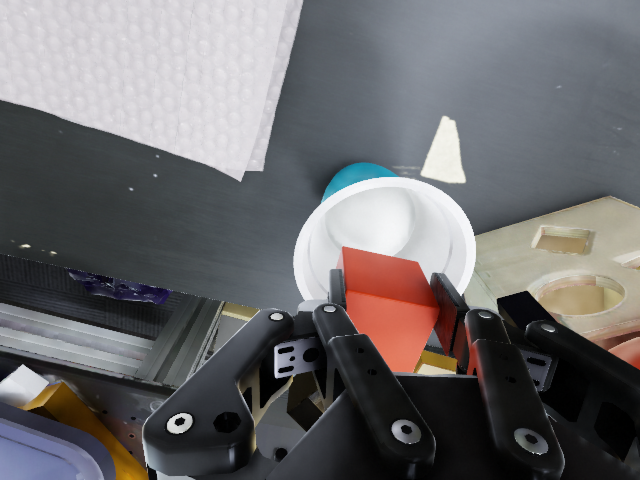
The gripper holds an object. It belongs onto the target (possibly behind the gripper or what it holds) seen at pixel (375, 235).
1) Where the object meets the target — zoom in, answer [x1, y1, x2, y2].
[260, 180, 470, 390]
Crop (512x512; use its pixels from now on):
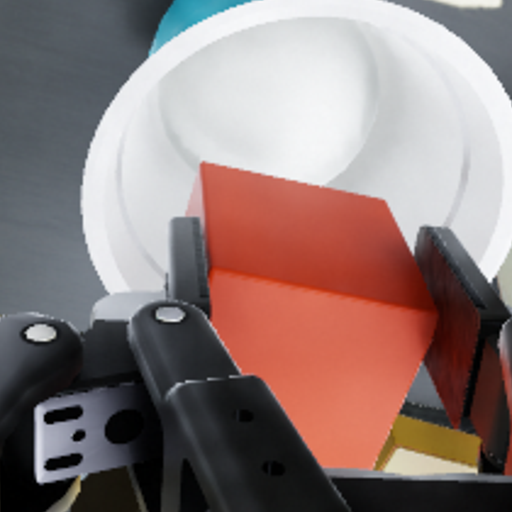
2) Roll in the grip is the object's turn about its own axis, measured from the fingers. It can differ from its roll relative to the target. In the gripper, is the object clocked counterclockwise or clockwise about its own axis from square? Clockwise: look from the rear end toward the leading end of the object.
clockwise
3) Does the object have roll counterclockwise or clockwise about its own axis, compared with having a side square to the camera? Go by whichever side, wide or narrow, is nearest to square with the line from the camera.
clockwise
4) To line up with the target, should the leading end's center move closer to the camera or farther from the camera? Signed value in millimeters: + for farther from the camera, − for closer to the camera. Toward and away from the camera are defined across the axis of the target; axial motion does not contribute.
-10.6
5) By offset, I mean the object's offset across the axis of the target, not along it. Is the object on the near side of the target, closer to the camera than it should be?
No
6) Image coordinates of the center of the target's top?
(280, 134)
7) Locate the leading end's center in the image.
(267, 258)
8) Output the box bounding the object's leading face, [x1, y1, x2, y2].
[155, 158, 387, 348]
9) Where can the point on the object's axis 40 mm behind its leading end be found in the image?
(290, 372)
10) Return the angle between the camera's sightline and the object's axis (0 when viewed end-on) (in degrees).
33.5°
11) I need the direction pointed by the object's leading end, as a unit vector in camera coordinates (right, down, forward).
[0.02, -0.43, 0.90]
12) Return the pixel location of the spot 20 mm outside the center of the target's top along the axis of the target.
(291, 167)
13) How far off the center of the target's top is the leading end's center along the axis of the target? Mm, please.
41.3 mm
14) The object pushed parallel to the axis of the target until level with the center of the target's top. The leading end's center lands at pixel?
(249, 178)
